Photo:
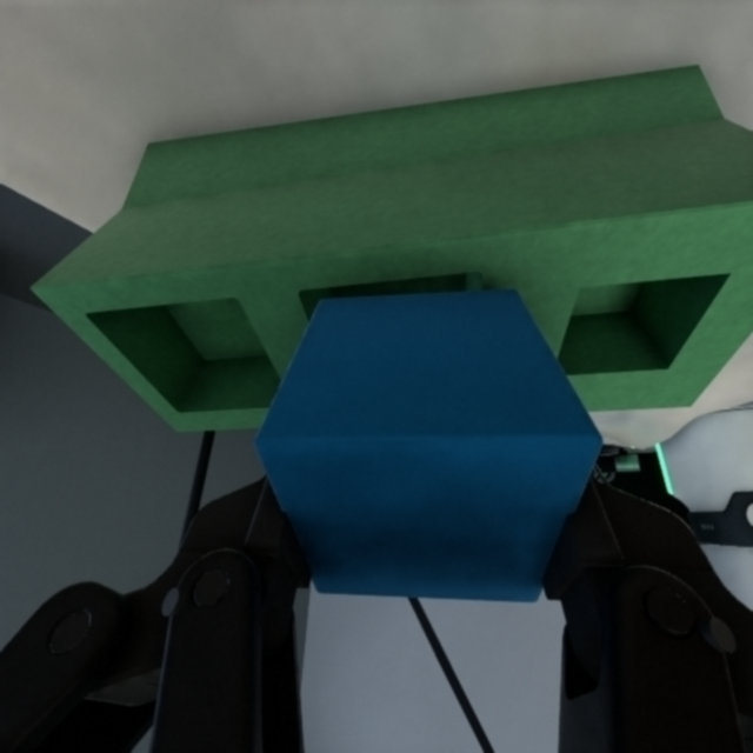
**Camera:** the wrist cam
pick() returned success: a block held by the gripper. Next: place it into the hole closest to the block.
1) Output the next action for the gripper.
Tilt the block's rear end 12° away from the viewer, pivoting on its leading end. Turn it 3° anticlockwise, as seen from its rear end. Move the block 6 mm to the left and 3 mm away from the viewer. Then slide it straight in.
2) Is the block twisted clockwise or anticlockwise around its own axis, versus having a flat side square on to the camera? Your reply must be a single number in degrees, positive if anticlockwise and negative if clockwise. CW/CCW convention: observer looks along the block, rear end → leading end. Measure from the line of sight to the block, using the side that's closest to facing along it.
0
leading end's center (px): (417, 374)
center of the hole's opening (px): (397, 350)
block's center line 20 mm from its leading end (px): (418, 423)
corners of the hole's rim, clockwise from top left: (296, 290), (483, 271), (473, 395), (339, 403)
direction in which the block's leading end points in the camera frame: [0.07, -0.60, 0.80]
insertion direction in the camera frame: [0.05, -0.75, 0.66]
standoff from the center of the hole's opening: 12 mm
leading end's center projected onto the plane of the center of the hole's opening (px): (416, 344)
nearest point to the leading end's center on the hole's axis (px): (396, 380)
